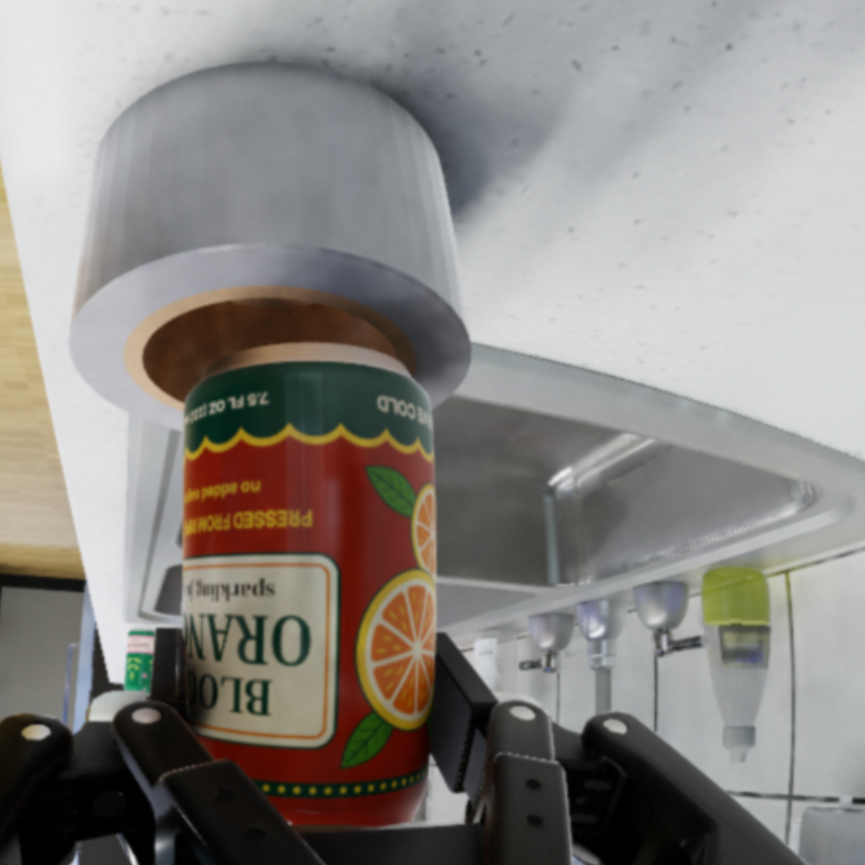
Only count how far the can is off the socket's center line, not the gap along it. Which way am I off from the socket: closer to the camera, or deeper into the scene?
Closer to the camera.

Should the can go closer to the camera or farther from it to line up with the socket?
Farther

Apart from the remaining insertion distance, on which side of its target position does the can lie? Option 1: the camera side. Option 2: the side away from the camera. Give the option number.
1

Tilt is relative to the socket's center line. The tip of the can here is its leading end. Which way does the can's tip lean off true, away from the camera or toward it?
Toward

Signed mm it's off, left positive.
-9 mm

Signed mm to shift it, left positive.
9 mm
